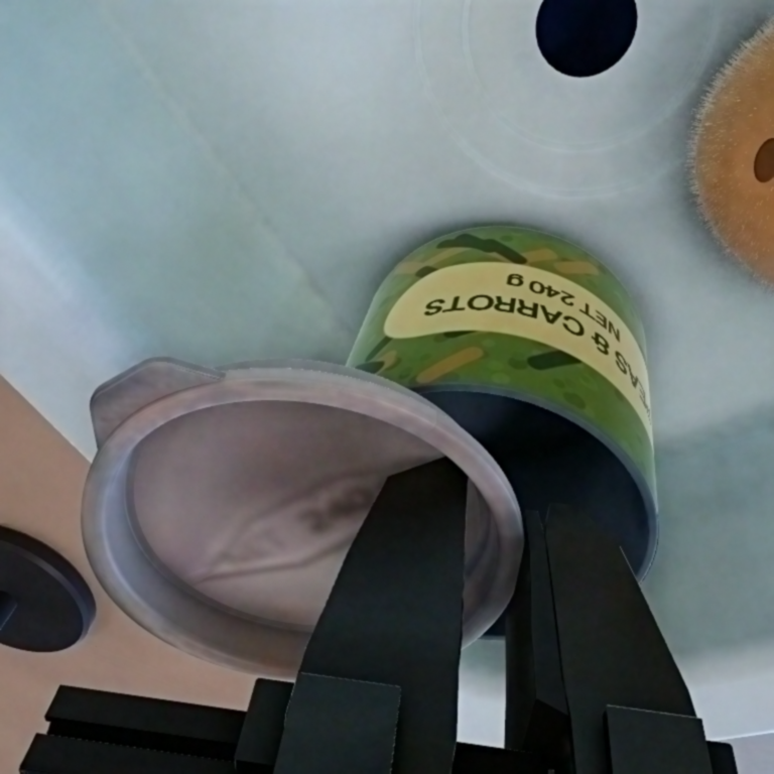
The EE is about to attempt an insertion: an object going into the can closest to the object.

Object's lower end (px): [308, 509]
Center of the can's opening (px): [471, 527]
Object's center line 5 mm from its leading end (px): [305, 534]
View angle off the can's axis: 46°
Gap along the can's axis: 17 mm
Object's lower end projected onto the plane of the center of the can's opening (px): [335, 439]
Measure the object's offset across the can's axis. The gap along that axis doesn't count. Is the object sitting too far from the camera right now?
No
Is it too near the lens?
Yes
